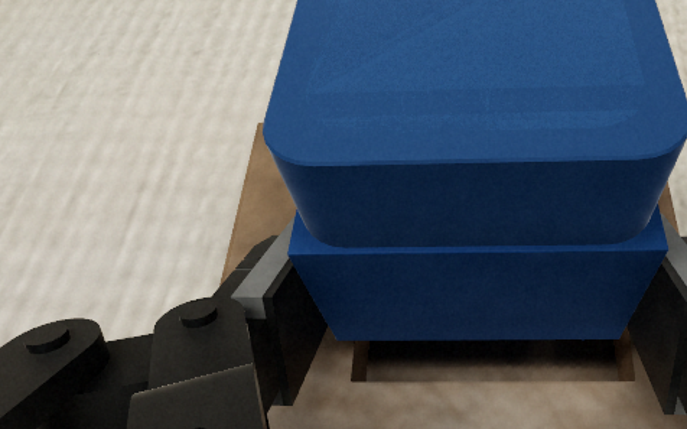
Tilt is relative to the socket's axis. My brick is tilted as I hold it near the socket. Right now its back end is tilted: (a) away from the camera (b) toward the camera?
a

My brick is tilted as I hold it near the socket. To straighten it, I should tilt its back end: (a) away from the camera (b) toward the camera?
b

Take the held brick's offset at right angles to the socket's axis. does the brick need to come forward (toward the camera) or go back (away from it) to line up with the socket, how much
forward, 7.2 mm

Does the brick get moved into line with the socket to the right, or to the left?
right

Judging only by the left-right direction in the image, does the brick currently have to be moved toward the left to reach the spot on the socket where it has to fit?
No

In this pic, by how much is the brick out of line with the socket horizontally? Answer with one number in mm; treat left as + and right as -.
+3.1 mm
